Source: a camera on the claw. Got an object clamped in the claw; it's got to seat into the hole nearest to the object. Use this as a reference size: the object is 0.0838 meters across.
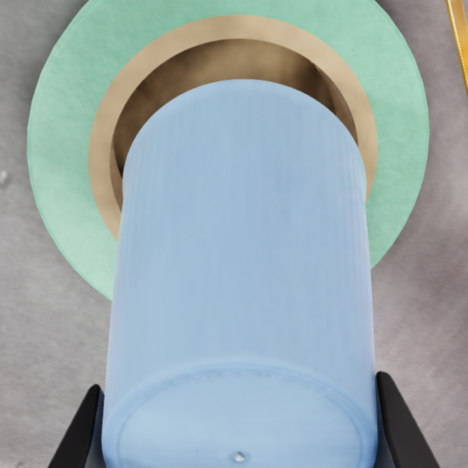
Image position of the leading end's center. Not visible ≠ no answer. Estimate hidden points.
(244, 196)
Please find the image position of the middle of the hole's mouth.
(237, 169)
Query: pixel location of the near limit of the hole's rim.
(193, 46)
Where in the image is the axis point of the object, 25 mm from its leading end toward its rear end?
(243, 236)
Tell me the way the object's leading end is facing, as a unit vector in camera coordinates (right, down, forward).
[0.00, -0.58, 0.81]
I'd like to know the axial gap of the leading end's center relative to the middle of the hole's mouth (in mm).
9
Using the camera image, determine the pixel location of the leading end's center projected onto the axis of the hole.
(241, 178)
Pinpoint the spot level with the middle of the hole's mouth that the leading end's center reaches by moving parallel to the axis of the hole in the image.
(241, 187)
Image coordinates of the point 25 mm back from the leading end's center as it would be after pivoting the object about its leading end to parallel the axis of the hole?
(255, 228)
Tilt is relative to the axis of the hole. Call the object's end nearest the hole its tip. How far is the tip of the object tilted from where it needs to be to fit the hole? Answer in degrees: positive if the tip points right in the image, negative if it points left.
+10°
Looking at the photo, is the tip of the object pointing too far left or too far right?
It's pointing too far right.
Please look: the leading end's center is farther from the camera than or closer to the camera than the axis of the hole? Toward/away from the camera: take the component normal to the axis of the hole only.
Farther
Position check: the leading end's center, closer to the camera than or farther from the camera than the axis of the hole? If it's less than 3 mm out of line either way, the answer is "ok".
Farther
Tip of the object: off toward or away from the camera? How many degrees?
Toward, 4°
